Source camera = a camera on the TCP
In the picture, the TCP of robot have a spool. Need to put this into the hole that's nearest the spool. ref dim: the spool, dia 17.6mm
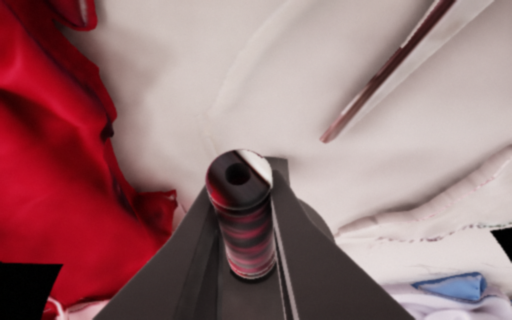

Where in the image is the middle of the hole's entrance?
(252, 258)
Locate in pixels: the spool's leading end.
(252, 255)
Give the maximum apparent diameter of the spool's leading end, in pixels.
49 px
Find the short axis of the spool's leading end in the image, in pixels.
45 px
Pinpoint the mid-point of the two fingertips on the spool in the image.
(244, 189)
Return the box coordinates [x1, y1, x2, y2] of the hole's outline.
[226, 235, 278, 284]
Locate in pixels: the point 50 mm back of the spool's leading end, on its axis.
(239, 182)
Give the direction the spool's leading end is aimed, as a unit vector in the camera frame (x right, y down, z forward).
[0.06, 0.57, 0.82]
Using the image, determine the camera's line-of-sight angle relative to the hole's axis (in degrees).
24°
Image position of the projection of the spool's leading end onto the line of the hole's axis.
(249, 242)
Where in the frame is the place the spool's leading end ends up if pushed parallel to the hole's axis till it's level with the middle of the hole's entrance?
(255, 271)
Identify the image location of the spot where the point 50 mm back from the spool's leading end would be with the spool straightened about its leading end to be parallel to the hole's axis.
(237, 178)
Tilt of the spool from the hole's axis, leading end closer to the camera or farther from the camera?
Farther
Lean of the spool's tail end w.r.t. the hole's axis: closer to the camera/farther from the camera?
Closer
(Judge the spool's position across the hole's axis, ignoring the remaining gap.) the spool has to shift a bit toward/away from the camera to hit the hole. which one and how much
away, 5 mm
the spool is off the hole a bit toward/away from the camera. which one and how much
toward, 5 mm
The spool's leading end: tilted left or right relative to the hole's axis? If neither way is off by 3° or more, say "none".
none
